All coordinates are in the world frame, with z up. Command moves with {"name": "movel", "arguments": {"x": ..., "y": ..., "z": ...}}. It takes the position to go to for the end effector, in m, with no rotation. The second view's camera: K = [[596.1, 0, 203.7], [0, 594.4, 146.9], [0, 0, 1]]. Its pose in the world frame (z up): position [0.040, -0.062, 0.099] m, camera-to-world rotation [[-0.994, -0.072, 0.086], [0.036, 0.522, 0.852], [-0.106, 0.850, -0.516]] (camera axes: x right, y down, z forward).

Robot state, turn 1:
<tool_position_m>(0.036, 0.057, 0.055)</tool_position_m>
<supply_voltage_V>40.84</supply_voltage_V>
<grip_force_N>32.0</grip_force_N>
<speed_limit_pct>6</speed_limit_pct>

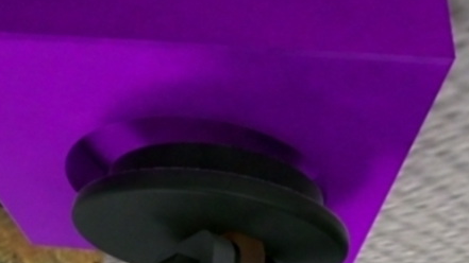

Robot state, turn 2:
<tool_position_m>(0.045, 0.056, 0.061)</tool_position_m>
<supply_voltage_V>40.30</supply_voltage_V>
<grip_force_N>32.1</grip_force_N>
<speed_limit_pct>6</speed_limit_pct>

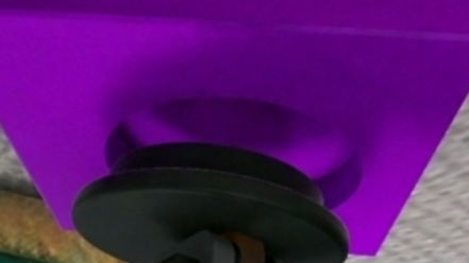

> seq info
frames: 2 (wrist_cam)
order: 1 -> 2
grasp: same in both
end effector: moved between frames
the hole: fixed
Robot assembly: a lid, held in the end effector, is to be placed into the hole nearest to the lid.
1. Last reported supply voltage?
40.30 V

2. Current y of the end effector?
0.056 m
